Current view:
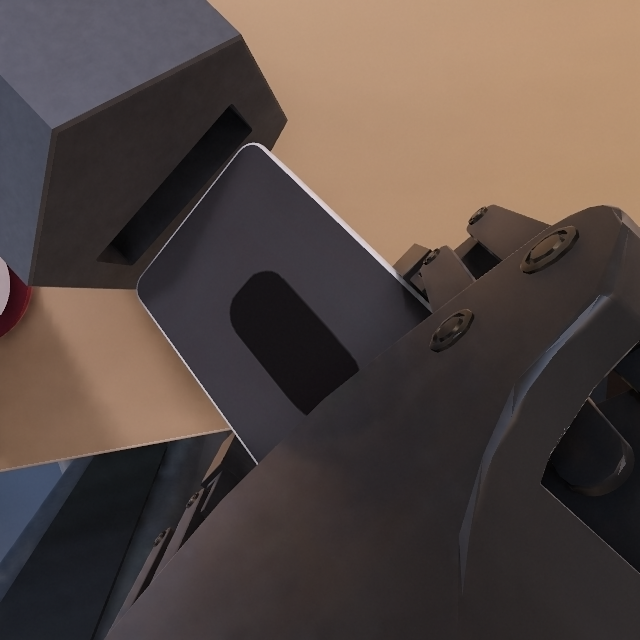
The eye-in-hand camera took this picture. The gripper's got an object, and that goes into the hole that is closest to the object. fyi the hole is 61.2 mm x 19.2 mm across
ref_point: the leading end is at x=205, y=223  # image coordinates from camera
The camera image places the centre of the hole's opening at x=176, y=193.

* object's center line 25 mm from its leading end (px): x=251, y=277
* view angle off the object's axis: 51 degrees
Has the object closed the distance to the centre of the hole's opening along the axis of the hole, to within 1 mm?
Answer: no
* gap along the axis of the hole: 13.1 mm
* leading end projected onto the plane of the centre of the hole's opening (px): x=176, y=194
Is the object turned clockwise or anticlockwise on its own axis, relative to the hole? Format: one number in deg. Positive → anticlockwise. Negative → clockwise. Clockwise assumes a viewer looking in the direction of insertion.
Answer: 5
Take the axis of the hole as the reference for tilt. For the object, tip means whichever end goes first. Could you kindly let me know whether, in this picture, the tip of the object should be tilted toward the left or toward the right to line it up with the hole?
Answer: The tip should be tilted toward the left.
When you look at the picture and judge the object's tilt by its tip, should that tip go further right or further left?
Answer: The tip should go further left.
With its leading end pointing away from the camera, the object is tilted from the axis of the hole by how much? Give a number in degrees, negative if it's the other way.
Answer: 15
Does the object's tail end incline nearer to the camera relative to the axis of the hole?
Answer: yes
